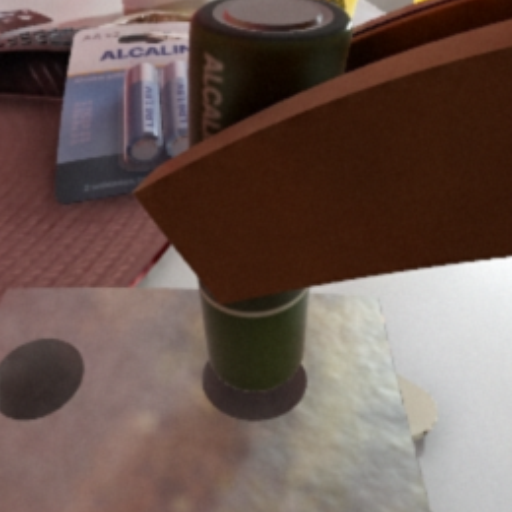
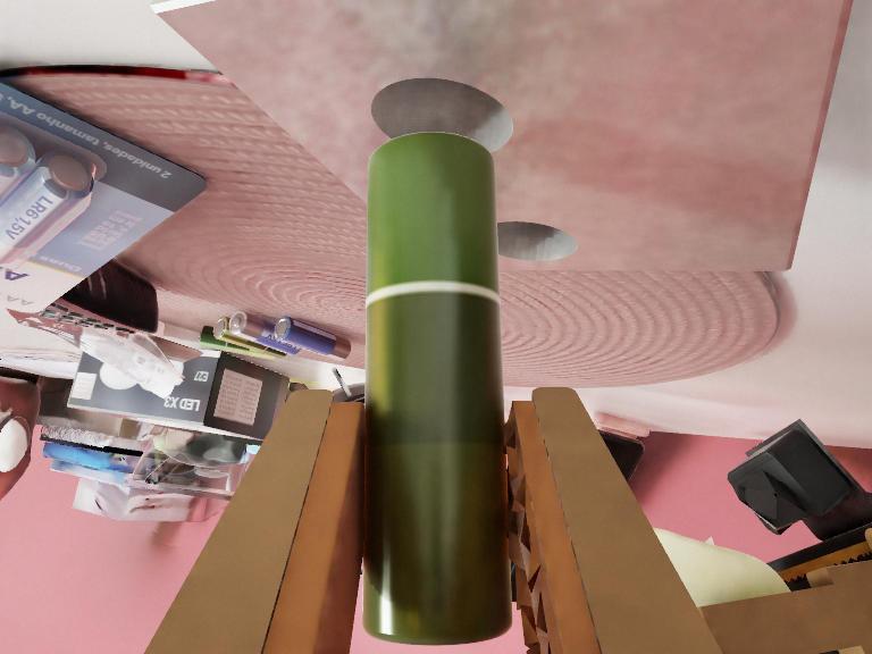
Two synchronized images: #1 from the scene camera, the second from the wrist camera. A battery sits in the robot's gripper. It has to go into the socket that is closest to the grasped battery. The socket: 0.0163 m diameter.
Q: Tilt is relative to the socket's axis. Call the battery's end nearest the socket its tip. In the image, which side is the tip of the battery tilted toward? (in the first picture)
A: Right
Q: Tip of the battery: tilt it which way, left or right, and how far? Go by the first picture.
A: 3° to the left
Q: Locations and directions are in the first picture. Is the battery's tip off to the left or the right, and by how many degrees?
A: The right, 3°
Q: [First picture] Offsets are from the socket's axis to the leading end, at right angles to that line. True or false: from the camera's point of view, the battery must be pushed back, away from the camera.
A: False
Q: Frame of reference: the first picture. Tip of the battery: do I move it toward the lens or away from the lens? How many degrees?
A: Toward the lens, 9°
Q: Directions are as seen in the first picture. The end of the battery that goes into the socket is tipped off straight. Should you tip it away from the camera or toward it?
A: toward
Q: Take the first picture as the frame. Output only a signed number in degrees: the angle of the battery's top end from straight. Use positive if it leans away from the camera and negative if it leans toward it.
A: -9
